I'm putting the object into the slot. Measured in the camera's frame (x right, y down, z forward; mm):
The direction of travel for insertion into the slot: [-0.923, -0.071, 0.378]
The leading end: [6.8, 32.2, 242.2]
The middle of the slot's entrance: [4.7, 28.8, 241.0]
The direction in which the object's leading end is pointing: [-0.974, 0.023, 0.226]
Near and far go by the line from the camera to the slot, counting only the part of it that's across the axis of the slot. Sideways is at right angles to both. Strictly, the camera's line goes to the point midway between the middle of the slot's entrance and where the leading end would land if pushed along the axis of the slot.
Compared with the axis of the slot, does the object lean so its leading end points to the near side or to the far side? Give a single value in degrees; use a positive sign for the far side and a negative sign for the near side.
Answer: -8

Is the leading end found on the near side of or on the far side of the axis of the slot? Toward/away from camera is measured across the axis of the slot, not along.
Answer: Far side

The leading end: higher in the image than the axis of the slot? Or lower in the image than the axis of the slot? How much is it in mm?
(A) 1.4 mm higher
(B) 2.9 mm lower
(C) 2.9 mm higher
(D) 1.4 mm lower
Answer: B

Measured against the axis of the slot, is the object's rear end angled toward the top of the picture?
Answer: Yes
